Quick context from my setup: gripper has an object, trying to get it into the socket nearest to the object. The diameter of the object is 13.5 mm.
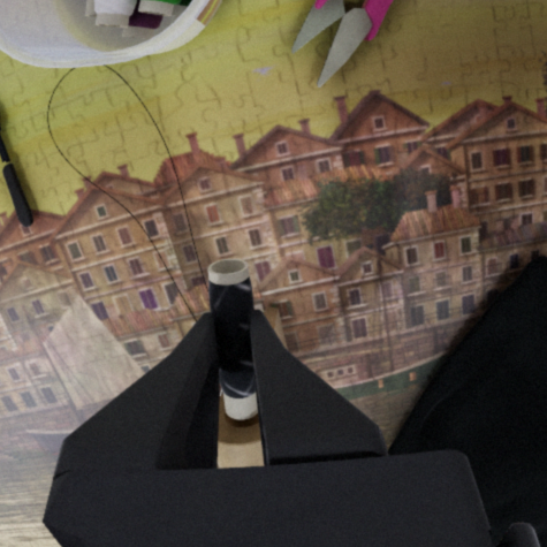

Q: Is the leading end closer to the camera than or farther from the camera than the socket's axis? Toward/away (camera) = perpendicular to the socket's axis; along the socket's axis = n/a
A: Closer
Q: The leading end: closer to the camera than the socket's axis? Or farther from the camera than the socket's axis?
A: Closer
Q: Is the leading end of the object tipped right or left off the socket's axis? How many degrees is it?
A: 9 degrees left
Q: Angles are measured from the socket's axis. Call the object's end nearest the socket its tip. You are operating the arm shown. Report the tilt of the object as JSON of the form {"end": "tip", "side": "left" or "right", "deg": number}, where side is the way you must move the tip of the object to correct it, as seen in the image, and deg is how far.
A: {"end": "tip", "side": "right", "deg": 9}
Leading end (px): (242, 408)
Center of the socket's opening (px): (246, 412)
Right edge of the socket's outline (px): (268, 405)
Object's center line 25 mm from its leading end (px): (236, 346)
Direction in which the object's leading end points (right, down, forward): [0.05, 0.85, 0.53]
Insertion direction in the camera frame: [0.21, 0.82, 0.53]
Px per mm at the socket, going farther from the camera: 1.8
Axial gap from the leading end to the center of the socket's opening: 3.4 mm
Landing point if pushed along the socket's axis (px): (244, 416)
